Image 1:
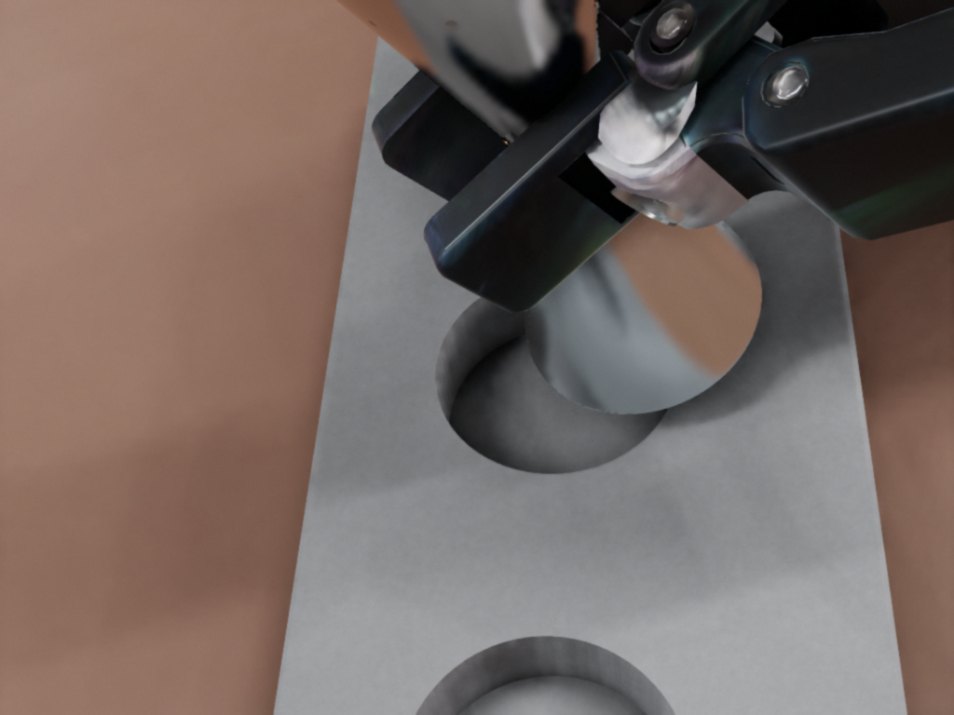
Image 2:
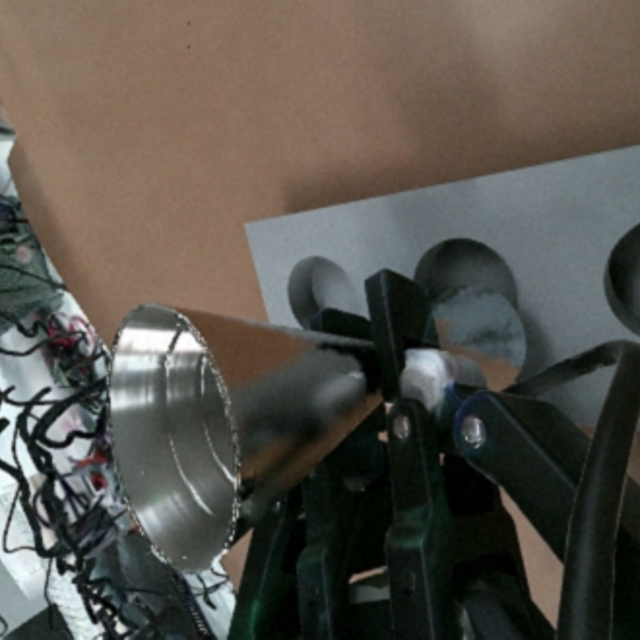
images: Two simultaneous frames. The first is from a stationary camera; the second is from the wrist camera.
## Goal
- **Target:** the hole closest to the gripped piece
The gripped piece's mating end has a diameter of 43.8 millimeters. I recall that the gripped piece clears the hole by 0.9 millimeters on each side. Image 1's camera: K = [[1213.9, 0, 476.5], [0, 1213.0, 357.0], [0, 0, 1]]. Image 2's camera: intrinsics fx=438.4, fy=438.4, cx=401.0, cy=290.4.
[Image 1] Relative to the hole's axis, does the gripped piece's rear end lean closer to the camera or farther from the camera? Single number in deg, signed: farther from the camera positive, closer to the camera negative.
-5
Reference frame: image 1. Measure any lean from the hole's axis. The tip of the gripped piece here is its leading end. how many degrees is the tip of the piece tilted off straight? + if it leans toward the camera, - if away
-5°
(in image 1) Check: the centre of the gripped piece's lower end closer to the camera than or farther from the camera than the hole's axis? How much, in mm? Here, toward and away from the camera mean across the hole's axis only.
5 mm farther
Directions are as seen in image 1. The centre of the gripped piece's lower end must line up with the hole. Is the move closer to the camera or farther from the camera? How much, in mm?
5 mm closer
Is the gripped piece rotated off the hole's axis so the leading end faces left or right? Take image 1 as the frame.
right
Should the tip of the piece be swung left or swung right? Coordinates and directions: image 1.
It should be swung left.
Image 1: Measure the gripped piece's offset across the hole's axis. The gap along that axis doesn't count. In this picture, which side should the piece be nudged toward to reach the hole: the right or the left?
It should be nudged toward the left.
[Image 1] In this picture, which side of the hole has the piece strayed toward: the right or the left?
It has strayed toward the right.
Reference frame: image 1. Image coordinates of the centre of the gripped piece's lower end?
(640, 306)
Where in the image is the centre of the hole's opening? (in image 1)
(555, 367)
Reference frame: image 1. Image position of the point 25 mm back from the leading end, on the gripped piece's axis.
(605, 231)
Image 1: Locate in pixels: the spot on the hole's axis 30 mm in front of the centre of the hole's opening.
(543, 268)
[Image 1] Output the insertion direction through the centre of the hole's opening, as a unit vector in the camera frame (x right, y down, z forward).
[0.12, 0.56, 0.82]
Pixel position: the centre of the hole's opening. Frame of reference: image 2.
(462, 293)
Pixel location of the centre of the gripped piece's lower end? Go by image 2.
(471, 340)
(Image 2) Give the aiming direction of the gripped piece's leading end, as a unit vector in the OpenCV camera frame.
[0.60, -0.05, 0.80]
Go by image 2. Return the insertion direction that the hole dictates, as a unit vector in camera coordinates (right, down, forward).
[0.49, -0.27, 0.83]
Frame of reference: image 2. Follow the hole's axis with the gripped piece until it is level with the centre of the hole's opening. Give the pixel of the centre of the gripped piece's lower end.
(481, 330)
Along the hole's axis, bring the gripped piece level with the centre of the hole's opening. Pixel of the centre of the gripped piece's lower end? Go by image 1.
(640, 340)
